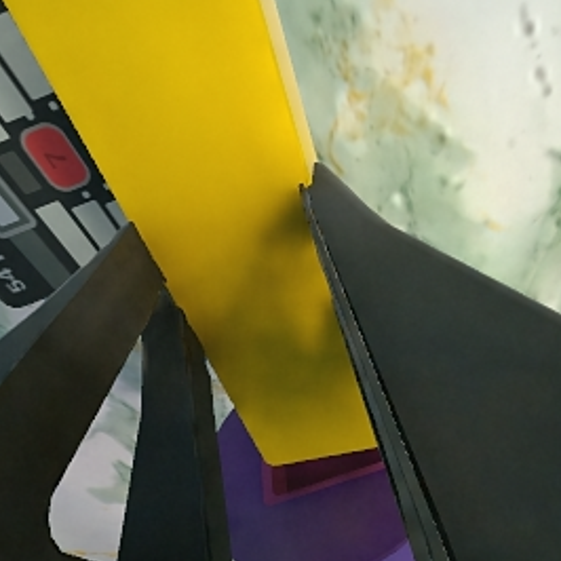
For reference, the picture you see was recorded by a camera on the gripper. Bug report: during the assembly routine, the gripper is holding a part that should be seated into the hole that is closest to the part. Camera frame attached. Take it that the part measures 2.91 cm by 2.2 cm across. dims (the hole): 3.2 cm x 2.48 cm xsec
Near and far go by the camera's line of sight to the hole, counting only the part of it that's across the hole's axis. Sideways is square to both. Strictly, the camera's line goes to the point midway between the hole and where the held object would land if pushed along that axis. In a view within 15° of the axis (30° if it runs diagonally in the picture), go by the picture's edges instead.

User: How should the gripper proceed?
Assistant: Swing the part's back end 5 degrees to the left, pivoting on its leading end. Turn it 7 degrees anticlockwise, as seen from its back end. Move the part 2.7 mm to the left and 6.4 mm away from the viewer. Then guide it straight in.

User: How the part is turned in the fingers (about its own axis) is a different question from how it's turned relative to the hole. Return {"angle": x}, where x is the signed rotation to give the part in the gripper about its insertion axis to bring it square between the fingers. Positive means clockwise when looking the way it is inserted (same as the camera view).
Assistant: {"angle": -5}

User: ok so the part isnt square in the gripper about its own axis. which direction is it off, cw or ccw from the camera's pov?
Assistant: cw

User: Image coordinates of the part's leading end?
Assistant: (325, 423)

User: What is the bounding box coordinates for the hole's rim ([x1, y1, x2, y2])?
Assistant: [268, 392, 387, 497]

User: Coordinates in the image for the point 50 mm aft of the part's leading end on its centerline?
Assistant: (257, 254)

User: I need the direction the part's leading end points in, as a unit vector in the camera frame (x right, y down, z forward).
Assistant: [0.23, 0.73, 0.64]

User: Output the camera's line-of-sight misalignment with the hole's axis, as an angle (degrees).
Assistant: 40 degrees

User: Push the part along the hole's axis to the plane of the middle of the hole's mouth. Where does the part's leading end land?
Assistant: (340, 452)

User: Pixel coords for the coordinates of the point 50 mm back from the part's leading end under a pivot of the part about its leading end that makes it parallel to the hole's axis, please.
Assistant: (239, 265)
